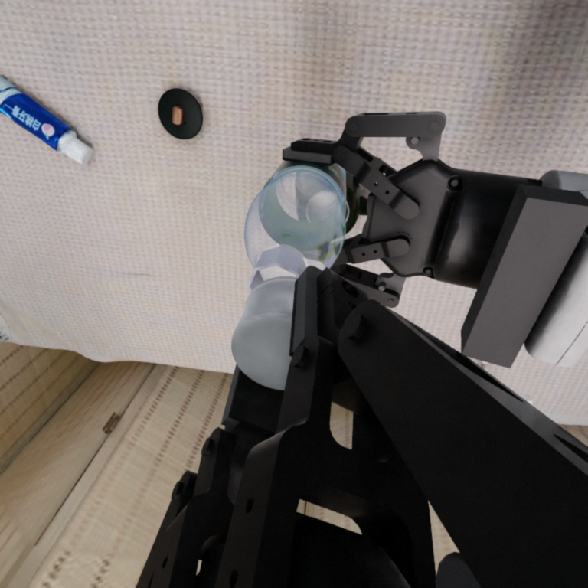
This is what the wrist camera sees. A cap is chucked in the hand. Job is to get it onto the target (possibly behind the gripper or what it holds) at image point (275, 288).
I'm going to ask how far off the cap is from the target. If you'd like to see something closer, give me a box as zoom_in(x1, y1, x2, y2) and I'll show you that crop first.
zoom_in(250, 160, 460, 370)
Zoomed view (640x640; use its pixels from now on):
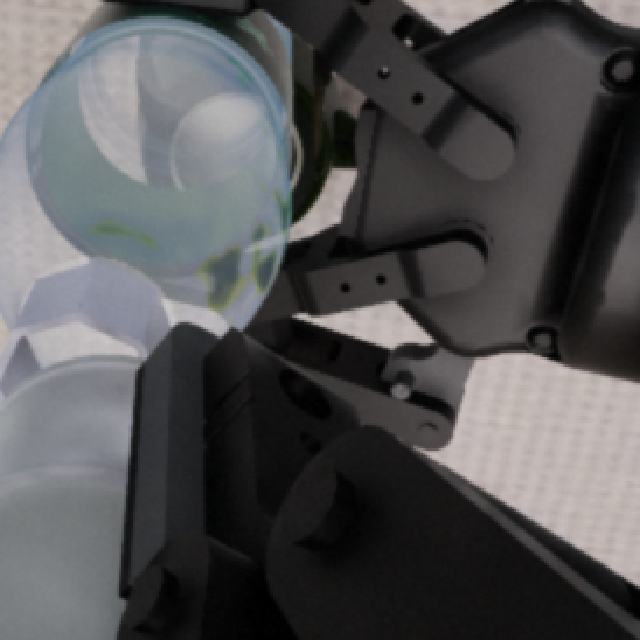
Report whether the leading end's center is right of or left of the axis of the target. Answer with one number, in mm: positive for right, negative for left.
+8.9
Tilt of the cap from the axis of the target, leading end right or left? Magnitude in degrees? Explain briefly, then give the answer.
Leading end at [122, 477]
20 mm back along its center line: [90, 589]
If it were straight, that would be at [97, 590]
The difference has a component of 6.3 px left
At about 9.59 px/mm, that's 6.3 / 9.59 = 0.7 mm
Its rear end leans asin(0.7 / 20) = 2° that way, so its leading end points right
=> Right, 2°
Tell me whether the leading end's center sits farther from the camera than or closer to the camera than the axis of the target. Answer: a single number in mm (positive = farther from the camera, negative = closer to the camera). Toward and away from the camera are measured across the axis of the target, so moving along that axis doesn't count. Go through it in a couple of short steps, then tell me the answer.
Leading end at [122, 477], target at [76, 393]
Gap along the axis ≈ 31.5 mm
Pushed straight on, it lands at [151, 349]
Its miss has a component of 62.8 px closer to the camera
Scale that way ≈ 5.77 px/mm
Offset = 62.8 / 5.77 = 10.9 mm
=> -10.9
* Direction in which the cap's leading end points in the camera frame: [0.16, -0.53, 0.83]
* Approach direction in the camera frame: [0.12, -0.54, 0.84]
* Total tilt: 2°
